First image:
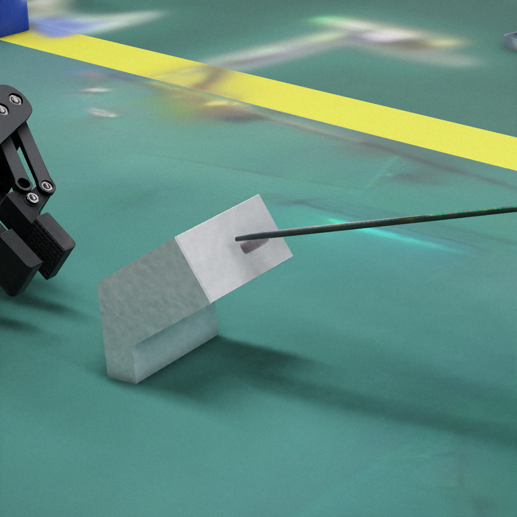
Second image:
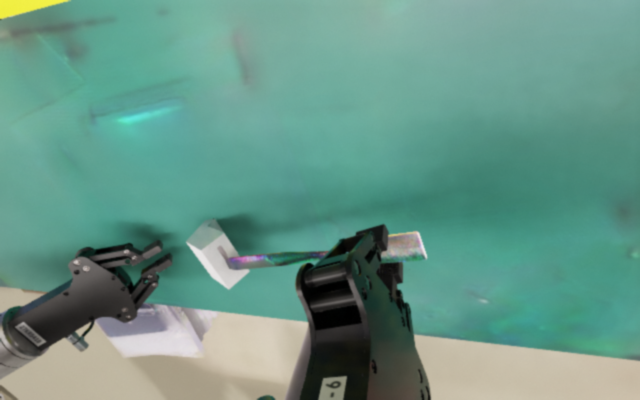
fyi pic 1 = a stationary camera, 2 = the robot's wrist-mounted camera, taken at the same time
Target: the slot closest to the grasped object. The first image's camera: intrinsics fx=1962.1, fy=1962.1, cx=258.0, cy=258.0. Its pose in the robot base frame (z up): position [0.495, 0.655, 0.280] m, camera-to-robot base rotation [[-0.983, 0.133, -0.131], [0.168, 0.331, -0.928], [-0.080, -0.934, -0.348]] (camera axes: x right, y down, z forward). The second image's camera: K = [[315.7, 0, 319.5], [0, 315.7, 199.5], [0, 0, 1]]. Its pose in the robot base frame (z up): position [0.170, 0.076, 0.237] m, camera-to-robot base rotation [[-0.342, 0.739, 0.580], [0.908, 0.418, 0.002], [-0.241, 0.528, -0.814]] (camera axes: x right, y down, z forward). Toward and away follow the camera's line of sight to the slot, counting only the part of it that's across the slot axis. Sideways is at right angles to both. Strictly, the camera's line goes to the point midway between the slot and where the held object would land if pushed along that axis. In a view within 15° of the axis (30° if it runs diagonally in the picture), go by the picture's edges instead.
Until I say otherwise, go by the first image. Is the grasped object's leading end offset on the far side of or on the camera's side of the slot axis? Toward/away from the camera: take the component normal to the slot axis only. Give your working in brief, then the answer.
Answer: The first image: leading end at (243, 237), slot at (254, 242)
The second image: leading end at (227, 264), slot at (222, 252)
Let g be the gap along the axis, d the offset away from the first image's camera, and s the offset downward in the first image
s ≈ -3.4 mm
In the first image it looks -2.7 mm out along the axis: 0.75 g + 0.66 d = -2.7
In the second image it looks 9.1 mm out along the axis: 0.44 g - 0.82 d + 0.36 s = 9.1
Solving: g = 5.1 mm, d = -9.9 mm
Final answer: camera's side
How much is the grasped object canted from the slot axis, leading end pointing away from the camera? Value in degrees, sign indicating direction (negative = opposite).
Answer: -5
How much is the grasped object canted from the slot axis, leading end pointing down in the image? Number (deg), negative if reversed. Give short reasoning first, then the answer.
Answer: Leading end at (243, 237)
50 mm back along its center line: (367, 224)
If it were straight, that would be at (342, 181)
The difference has a component of 50.0 px down in the image
At about 3.04 px/mm, that's 50.0 / 3.04 = 16.4 mm
Its back end leans asin(16.4 / 50) = 19° that way, so its leading end points up in the image
Final answer: -19
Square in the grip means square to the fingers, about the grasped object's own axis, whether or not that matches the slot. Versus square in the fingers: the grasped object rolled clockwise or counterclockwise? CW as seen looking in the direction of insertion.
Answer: clockwise
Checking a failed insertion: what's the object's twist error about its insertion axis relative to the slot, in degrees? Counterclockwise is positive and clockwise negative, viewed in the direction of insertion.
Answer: -12°
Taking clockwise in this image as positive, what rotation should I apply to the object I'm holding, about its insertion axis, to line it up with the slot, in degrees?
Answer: -12°
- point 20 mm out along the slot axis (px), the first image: (292, 221)
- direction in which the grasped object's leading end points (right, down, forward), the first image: [-0.82, 0.08, 0.56]
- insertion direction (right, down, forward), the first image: [-0.66, 0.36, 0.66]
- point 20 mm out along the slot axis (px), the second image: (232, 257)
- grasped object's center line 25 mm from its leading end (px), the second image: (245, 262)
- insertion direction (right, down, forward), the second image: [-0.63, -0.08, 0.77]
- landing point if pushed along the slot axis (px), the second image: (225, 262)
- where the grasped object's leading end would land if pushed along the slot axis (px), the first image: (233, 243)
